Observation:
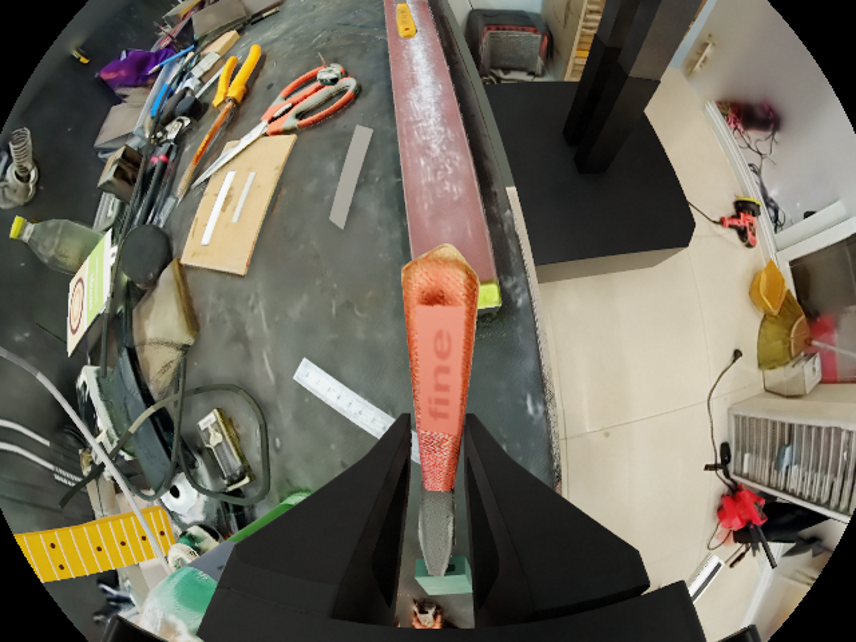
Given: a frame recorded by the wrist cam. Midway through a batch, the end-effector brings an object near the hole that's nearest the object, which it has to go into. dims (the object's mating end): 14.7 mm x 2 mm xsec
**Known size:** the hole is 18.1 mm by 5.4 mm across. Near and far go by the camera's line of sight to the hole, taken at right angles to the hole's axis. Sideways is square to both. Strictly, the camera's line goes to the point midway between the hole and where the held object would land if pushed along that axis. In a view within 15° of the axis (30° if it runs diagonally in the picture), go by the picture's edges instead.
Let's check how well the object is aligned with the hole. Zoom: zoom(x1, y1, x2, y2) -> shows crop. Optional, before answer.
zoom(360, 500, 500, 640)
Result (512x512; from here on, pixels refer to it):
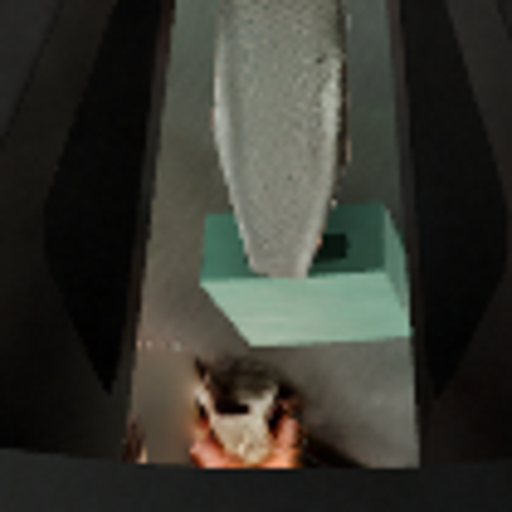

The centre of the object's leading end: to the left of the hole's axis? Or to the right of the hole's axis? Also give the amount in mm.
Left, 4.8 mm

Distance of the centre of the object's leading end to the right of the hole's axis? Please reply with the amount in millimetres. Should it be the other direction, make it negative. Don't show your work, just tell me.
-4.8

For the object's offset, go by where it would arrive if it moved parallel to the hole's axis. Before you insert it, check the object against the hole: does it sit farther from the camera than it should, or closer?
Closer

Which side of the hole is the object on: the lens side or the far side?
the lens side

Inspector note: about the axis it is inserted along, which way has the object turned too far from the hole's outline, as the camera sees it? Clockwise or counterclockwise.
clockwise

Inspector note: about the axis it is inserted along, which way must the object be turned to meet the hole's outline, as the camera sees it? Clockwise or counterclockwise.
counterclockwise
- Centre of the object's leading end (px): (278, 273)
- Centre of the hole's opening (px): (296, 249)
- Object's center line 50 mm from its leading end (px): (282, 141)
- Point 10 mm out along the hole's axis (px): (283, 229)
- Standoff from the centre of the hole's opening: 4.3 mm
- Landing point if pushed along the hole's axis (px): (283, 281)
